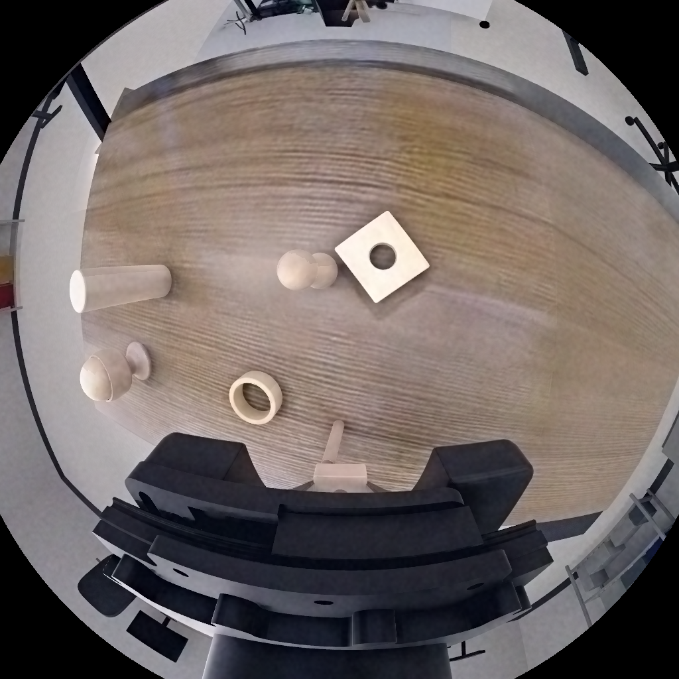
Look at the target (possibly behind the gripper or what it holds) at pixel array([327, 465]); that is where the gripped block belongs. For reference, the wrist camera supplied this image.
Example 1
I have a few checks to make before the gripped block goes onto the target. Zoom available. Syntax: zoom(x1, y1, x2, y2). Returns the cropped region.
zoom(300, 440, 400, 540)
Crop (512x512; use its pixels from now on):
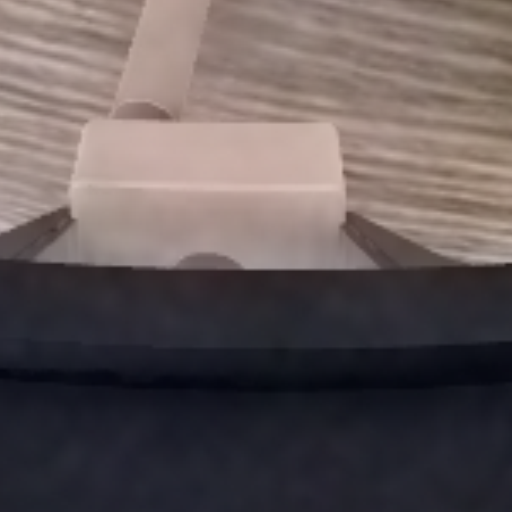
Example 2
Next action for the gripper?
Swing the gripped block's rear end 4 degrees left and 14 degrees farther from the camera, pivoting on its leading end. Shift the gripped block 10.6 mm left and 6.7 mm closer to the camera. Then push it straight on.
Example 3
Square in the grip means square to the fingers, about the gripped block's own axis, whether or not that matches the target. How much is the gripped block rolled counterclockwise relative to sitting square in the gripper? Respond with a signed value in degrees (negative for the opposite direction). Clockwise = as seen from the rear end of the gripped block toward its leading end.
0
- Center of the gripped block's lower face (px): x=209, y=221
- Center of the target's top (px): x=142, y=127
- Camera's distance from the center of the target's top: 17.2 cm
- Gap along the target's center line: 6.9 mm
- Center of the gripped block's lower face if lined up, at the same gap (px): x=132, y=164
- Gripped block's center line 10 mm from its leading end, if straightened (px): x=197, y=278
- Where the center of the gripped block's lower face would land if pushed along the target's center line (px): x=217, y=183
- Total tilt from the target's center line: 15 degrees
